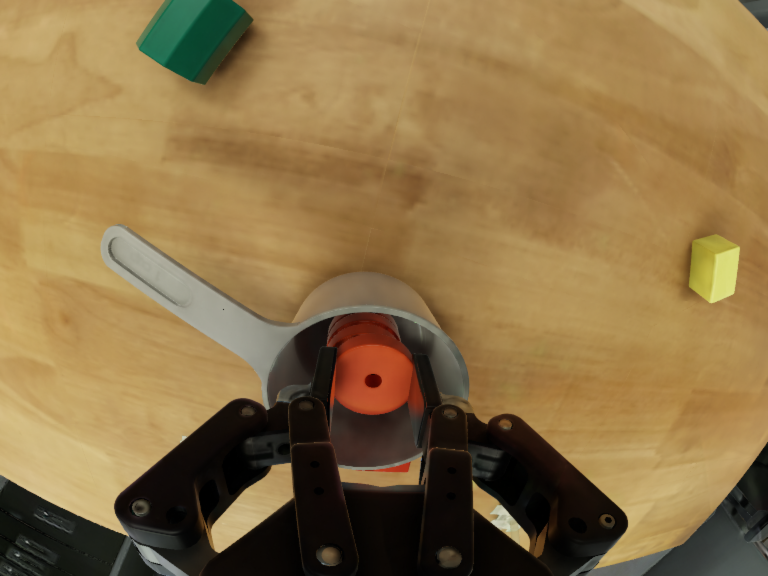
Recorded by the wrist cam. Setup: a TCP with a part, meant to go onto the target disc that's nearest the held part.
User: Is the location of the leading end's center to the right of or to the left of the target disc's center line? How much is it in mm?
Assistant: right, 3.7 mm

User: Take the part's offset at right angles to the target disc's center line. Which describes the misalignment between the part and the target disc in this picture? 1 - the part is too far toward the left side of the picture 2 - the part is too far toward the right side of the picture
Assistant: 2

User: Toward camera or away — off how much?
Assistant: 4.6 mm toward the camera.

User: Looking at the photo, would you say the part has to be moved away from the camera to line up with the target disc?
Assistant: Yes
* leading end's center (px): [372, 369]
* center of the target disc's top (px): [364, 368]
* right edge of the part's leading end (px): [414, 367]
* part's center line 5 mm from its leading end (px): [372, 375]
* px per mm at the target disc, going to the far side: 1.8
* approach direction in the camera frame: [-0.06, -0.37, 0.93]
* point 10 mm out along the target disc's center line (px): [364, 380]
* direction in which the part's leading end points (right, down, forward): [-0.04, -0.38, 0.92]
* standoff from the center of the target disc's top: 7.5 mm
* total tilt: 2°
